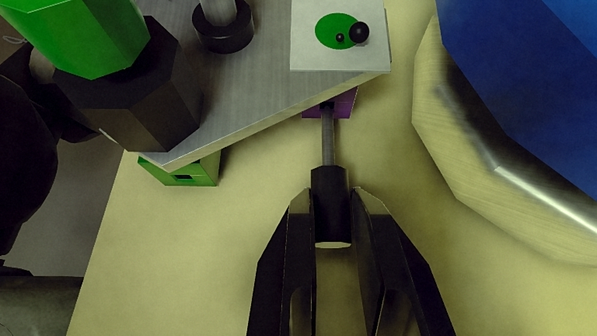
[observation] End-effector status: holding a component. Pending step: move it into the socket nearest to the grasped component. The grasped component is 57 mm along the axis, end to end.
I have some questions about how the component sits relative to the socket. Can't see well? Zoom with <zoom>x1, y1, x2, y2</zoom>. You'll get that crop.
<zoom>270, 80, 370, 180</zoom>
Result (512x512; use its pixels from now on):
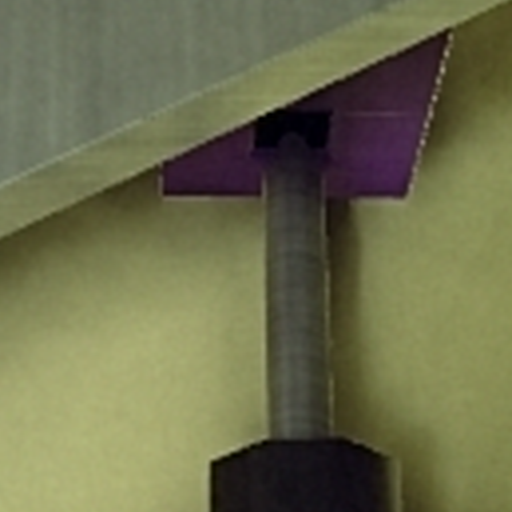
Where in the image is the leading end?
[291, 137]
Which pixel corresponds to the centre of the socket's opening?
[292, 134]
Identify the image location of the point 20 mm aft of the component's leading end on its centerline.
[298, 359]
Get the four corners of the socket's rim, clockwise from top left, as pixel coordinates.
[257, 112], [332, 112], [327, 154], [254, 154]
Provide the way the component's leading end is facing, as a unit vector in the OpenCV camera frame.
[0.01, -0.93, 0.38]
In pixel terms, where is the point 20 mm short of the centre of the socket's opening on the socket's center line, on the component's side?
[295, 352]
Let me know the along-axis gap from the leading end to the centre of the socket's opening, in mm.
1.6
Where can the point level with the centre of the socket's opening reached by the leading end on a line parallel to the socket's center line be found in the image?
[291, 120]
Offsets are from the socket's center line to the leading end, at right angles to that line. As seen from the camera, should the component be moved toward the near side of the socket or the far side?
far
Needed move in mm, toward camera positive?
-2.0 mm
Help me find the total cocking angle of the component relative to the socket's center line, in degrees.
1
